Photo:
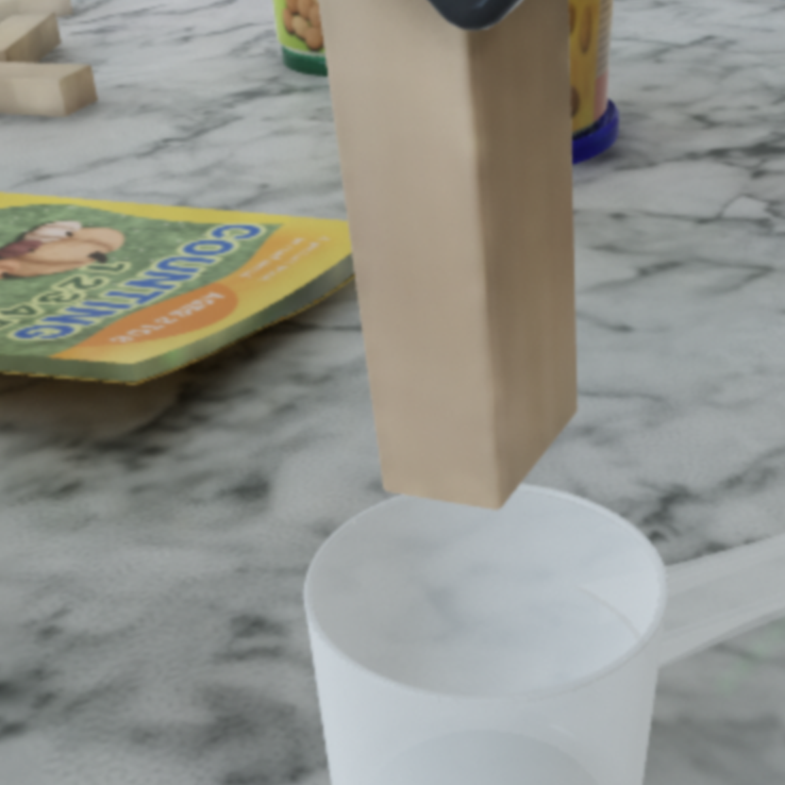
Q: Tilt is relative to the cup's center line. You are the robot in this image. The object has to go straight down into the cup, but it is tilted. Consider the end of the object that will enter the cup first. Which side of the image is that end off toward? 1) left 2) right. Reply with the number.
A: 2

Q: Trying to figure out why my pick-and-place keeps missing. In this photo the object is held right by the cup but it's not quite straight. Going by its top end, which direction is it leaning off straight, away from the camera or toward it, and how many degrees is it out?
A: Away from the camera, 2°

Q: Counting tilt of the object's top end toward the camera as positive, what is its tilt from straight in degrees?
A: -2°

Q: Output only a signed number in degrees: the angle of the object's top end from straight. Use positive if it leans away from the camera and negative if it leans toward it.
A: 2

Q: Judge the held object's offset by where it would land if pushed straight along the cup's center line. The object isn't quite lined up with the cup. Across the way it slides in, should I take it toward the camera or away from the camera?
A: toward

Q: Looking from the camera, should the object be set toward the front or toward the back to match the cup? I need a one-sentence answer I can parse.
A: It should be set toward the front.

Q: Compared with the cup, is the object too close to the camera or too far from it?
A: Too far
